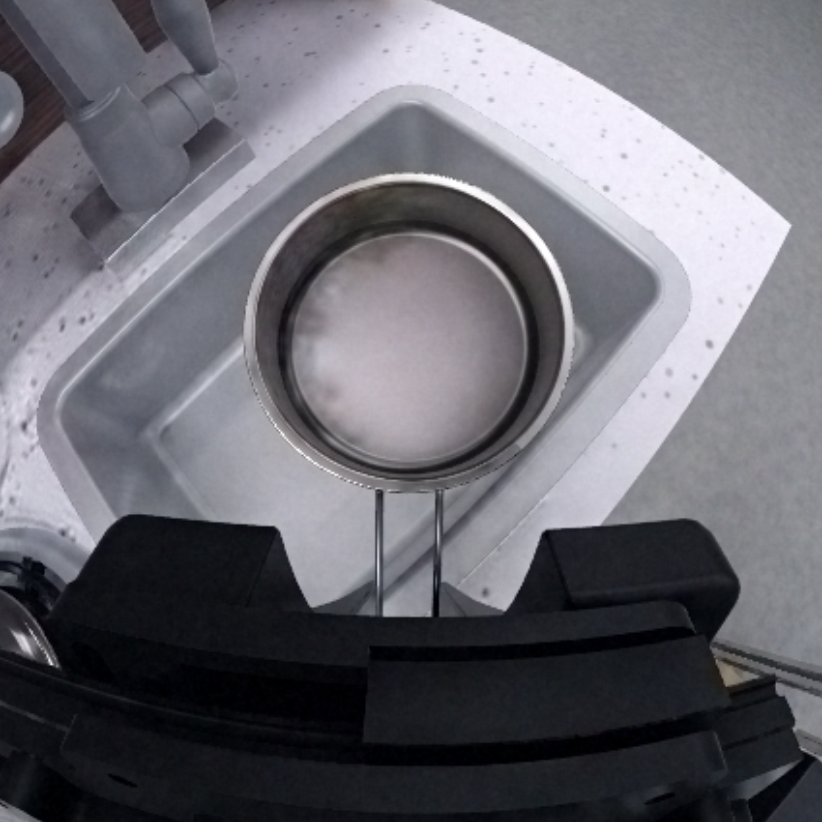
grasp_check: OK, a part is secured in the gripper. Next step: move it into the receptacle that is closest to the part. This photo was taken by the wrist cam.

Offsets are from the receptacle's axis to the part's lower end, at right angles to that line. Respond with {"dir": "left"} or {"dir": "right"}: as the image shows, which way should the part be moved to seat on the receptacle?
{"dir": "left"}

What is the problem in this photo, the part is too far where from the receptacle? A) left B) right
B

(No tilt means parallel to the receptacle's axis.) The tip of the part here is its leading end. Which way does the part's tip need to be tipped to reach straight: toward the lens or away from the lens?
Toward the lens, by 8°.

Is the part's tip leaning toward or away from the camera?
It's leaning away from the camera.

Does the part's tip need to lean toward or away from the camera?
It needs to lean toward the camera.

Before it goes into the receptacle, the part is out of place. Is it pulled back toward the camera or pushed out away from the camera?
Pulled back

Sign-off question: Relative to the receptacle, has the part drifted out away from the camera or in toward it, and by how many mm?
In toward the camera, 15.1 mm
